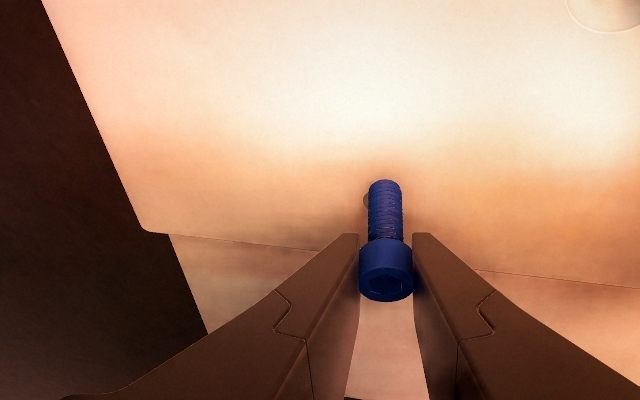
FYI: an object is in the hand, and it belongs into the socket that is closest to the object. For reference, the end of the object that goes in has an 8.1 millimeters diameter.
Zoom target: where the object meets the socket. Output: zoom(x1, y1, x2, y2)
zoom(270, 120, 460, 310)
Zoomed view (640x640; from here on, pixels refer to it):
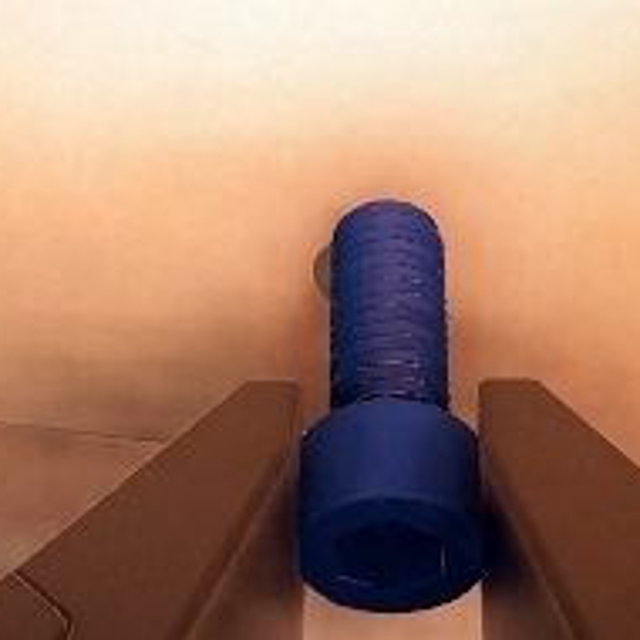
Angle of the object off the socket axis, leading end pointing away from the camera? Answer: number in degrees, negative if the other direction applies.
1
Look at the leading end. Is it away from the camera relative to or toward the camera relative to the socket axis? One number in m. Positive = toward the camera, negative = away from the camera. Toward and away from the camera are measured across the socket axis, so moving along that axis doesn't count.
0.0072
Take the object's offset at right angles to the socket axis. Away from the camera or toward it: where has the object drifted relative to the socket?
Toward it
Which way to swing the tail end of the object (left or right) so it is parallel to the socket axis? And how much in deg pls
10 degrees left
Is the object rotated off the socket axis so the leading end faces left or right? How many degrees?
10 degrees left
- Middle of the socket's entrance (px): (372, 279)
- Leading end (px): (387, 240)
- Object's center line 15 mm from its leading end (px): (389, 396)
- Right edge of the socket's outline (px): (430, 293)
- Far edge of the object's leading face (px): (378, 279)
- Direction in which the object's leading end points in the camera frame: [0.07, -0.71, 0.70]
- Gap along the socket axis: 0.0027 m
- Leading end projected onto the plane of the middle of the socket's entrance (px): (393, 215)
